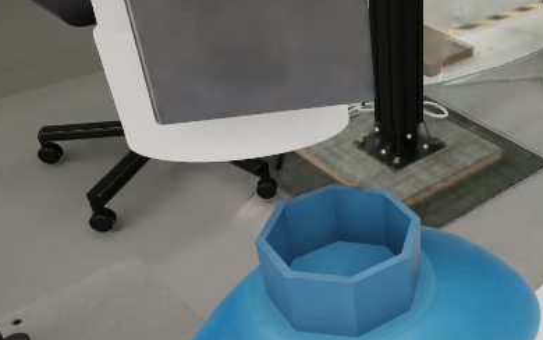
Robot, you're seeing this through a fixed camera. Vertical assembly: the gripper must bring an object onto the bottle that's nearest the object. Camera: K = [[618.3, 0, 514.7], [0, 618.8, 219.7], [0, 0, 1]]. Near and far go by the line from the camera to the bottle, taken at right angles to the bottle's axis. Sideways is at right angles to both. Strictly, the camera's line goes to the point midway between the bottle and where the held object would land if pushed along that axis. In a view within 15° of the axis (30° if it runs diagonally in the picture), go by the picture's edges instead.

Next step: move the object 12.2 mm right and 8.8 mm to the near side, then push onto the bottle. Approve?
No. Swing the object's rear end 13.4° to the near side, pivoting on its bottom. Then make that move, and slide it straight on.
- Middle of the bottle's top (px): [341, 228]
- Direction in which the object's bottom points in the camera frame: [0.00, 0.90, 0.43]
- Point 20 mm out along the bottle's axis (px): [330, 123]
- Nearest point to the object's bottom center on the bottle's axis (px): [332, 147]
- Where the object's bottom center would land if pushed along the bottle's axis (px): [260, 207]
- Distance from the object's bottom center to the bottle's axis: 15.0 mm
